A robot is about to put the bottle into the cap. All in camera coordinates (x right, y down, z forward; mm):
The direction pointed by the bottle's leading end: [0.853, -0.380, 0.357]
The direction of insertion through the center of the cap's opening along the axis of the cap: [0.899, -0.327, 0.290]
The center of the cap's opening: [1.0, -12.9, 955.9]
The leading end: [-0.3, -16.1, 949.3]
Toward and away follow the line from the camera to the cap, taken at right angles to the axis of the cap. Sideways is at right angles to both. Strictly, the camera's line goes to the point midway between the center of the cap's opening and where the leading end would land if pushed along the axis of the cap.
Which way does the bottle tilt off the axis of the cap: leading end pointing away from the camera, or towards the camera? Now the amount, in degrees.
Away, 4 degrees
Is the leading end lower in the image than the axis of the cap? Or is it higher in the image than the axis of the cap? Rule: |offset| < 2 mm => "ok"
Higher
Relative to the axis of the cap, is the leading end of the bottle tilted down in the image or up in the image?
Up
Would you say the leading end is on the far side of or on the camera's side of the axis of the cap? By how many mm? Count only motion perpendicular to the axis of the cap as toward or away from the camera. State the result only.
Camera's side, 6.2 mm
